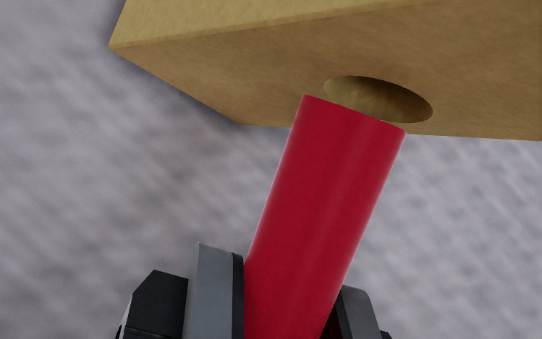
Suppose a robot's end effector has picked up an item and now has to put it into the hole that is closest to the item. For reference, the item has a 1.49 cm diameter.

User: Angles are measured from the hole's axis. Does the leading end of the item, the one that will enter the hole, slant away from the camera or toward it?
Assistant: toward
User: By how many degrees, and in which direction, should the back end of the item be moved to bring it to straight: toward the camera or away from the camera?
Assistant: 15.9°, toward the camera
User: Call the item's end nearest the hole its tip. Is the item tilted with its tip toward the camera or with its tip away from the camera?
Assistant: It's tilted 15.9° with its tip toward the camera.
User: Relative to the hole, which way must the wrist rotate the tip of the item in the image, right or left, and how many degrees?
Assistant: Left, 4.0 degrees
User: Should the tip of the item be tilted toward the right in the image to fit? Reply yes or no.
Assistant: no
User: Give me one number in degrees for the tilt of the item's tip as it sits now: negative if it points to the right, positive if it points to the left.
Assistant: -4.0°
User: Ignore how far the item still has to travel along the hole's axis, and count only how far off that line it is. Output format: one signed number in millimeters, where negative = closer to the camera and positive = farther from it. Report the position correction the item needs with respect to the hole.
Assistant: 7.0
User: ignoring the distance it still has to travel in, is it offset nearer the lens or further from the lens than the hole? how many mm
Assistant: nearer the lens, 7.0 mm
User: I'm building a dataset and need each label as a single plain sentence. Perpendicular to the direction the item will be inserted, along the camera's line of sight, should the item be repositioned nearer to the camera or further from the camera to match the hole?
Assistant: It should be repositioned further from the camera.
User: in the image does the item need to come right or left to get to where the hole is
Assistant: right
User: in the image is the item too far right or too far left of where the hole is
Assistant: too far left
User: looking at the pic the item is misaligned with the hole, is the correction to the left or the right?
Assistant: to the right
